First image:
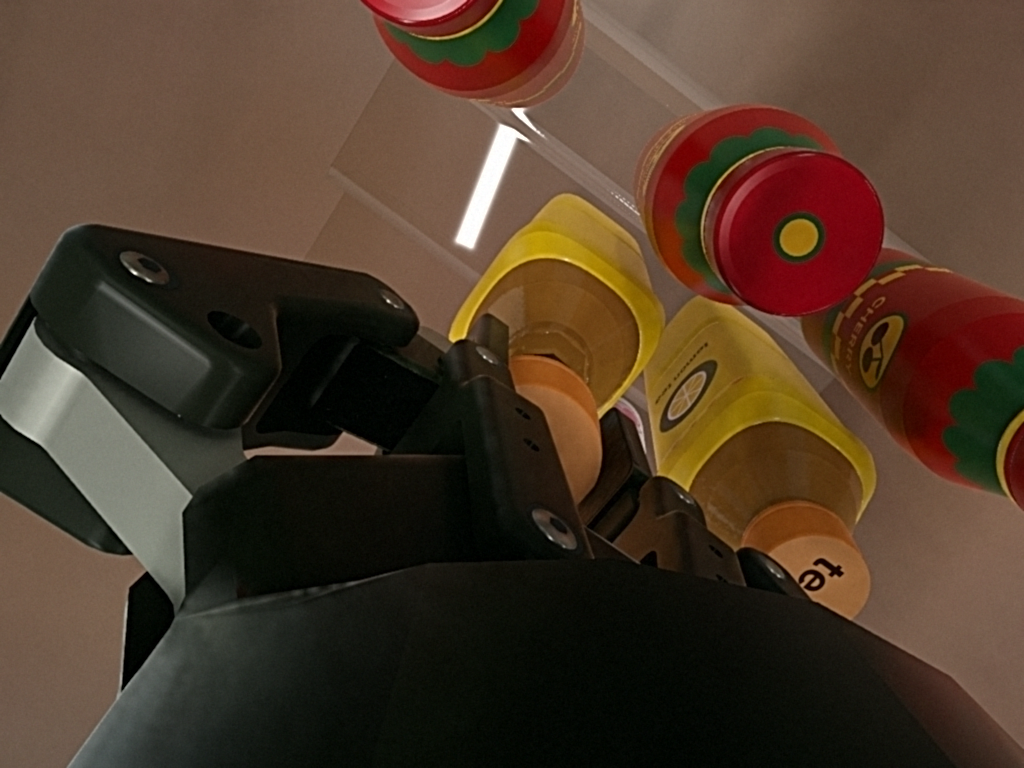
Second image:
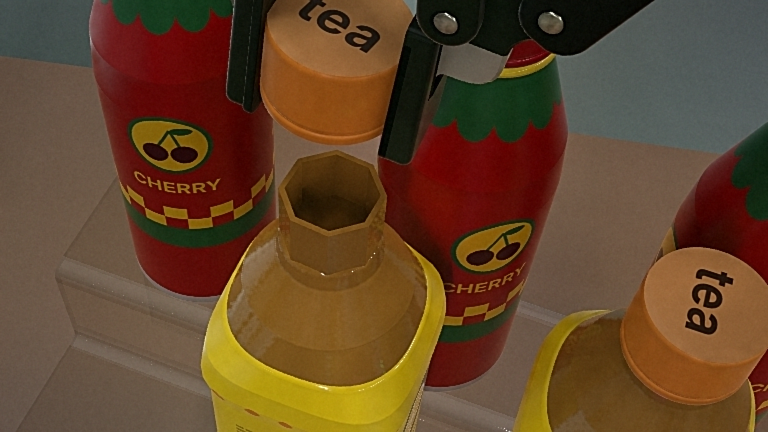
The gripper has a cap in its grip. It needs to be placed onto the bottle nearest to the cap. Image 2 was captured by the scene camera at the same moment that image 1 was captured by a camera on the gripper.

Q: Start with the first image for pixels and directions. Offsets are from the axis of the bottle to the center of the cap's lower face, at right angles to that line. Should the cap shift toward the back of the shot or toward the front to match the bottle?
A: Toward the back

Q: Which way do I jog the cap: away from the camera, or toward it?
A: away

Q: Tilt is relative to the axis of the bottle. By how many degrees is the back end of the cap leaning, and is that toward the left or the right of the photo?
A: 4.2°, toward the right.
